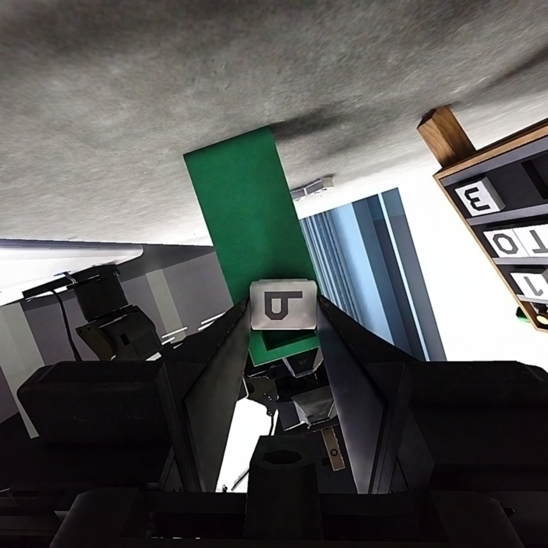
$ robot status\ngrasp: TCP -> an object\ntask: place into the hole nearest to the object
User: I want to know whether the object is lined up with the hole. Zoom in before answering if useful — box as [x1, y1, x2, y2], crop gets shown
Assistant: [220, 220, 410, 410]
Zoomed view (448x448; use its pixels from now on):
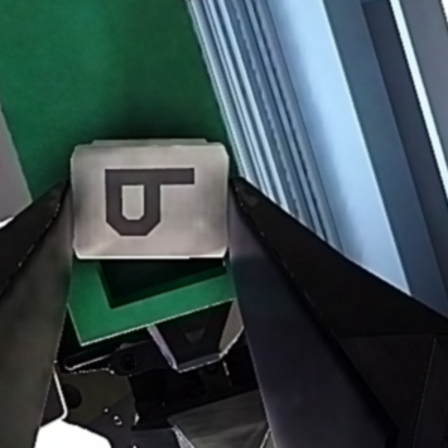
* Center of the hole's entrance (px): (150, 236)
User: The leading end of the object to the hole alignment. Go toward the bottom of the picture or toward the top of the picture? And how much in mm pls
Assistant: 10 mm down
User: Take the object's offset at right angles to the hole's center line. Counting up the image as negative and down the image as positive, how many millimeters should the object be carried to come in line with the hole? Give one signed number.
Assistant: +10 mm
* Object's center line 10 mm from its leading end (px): (150, 201)
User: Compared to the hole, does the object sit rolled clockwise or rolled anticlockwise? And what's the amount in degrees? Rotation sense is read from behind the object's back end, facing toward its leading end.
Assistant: 17° clockwise
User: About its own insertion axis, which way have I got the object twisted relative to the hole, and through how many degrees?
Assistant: Clockwise, through 17 degrees.
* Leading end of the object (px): (149, 191)
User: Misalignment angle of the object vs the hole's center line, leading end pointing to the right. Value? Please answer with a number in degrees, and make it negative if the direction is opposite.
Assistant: +1
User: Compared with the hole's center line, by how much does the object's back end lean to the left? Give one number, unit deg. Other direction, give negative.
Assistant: +1
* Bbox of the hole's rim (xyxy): [73, 162, 227, 309]
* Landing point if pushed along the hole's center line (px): (149, 188)
